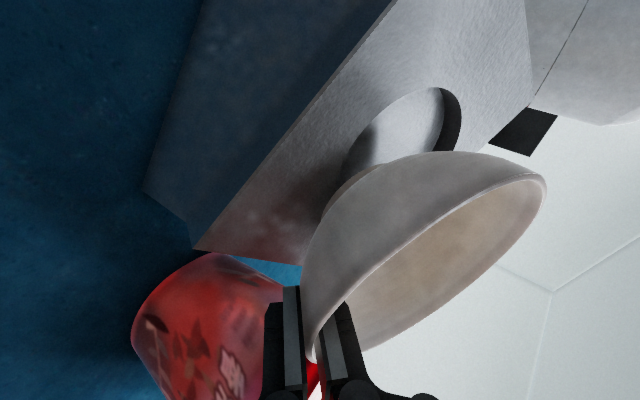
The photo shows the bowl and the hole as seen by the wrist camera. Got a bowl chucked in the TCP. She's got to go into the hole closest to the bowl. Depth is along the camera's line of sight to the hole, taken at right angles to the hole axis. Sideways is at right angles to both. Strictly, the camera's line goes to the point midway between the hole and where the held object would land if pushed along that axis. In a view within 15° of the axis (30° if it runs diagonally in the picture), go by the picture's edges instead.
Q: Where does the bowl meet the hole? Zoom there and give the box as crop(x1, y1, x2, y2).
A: crop(250, 30, 590, 370)
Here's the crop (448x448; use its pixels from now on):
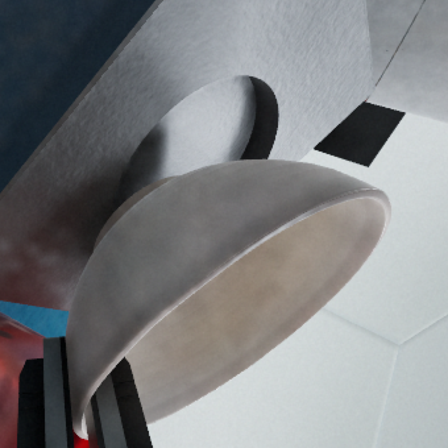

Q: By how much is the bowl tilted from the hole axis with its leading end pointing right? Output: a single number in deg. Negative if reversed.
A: 0

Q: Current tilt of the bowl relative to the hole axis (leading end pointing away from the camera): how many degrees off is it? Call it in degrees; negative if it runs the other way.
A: -1

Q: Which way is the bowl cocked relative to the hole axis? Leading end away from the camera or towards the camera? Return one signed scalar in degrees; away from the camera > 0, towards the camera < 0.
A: -1

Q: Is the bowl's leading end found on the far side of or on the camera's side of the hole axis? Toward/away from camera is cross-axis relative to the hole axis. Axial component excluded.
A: far side

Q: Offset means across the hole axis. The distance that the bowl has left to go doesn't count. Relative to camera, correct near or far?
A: Near
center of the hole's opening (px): (198,175)
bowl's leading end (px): (151,231)
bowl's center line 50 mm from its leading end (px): (233,330)
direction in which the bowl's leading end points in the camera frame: [-0.45, -0.66, 0.61]
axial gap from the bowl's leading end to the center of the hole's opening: 3.5 mm
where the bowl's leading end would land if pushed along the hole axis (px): (146,225)
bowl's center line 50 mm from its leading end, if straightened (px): (232,330)
